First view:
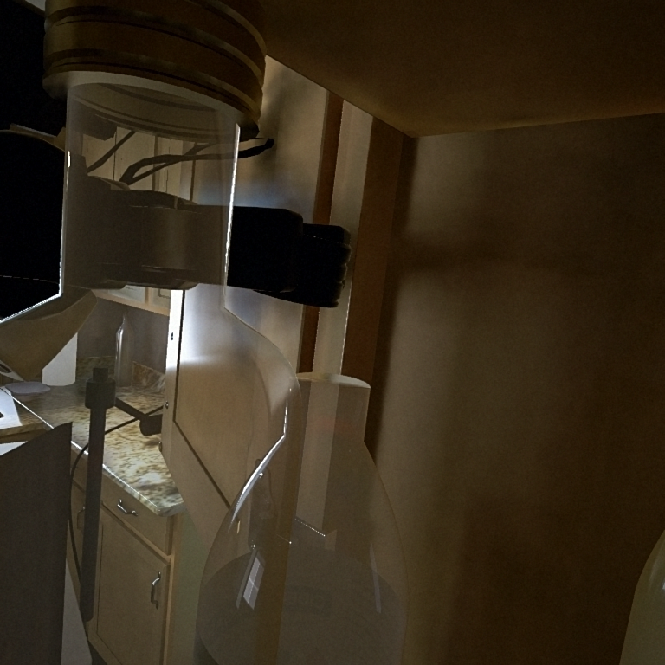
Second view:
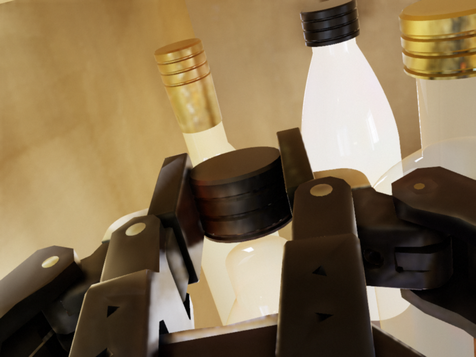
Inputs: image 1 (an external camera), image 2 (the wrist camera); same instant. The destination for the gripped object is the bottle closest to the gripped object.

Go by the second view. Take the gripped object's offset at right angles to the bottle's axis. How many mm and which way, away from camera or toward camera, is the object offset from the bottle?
15.4 mm toward the camera.
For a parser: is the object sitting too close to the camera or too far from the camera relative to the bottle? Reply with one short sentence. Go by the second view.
It is too close to the camera.
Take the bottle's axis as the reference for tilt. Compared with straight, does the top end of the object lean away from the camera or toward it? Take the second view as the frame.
away
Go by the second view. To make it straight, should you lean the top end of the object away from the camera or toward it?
toward
